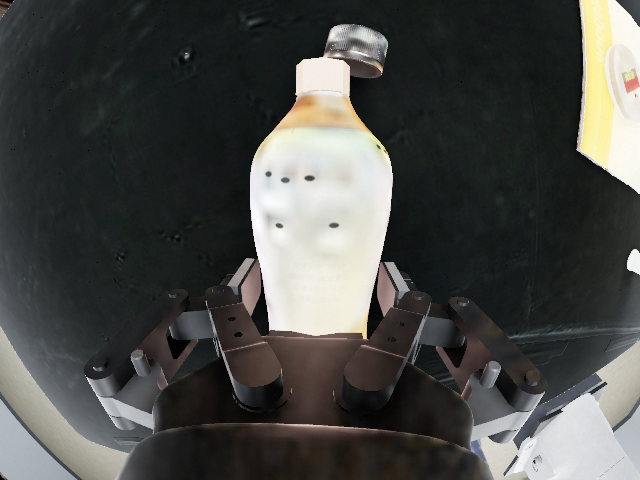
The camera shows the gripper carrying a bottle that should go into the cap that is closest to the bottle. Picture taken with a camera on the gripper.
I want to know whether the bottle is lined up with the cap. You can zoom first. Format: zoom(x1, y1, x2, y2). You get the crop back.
zoom(230, 0, 520, 290)
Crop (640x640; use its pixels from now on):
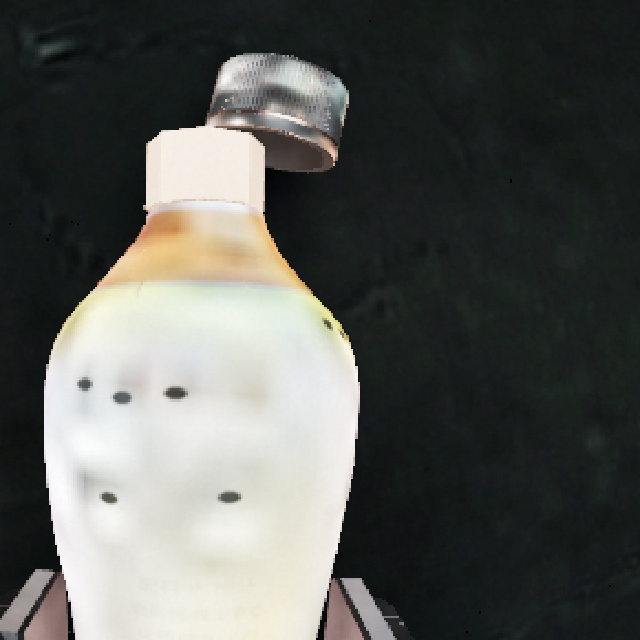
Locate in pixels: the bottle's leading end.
(205, 144)
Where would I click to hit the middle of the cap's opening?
(269, 149)
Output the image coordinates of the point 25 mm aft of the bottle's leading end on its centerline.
(203, 253)
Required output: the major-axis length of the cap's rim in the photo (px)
115
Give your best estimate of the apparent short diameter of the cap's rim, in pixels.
32
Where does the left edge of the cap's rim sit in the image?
(212, 136)
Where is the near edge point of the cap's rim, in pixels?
(276, 132)
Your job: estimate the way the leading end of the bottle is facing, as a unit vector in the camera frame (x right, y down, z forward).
[0.02, -0.95, -0.31]
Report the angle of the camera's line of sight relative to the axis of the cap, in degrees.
73
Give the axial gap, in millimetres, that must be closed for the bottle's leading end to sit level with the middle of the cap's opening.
4.8 mm
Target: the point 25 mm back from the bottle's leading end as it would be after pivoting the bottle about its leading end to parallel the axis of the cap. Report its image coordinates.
(180, 250)
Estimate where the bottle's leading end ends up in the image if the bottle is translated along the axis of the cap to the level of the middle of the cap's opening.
(210, 125)
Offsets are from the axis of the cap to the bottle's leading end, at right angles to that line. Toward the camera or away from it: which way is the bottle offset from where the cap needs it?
Toward
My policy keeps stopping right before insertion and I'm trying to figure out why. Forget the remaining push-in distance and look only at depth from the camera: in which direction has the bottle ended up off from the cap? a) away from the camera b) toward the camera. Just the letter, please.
b
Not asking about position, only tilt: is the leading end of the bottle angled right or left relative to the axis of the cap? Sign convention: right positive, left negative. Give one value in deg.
-11
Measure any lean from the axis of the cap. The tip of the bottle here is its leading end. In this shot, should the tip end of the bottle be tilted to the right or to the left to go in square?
It should be tilted to the right.
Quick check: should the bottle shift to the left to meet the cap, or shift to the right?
It should shift to the right.
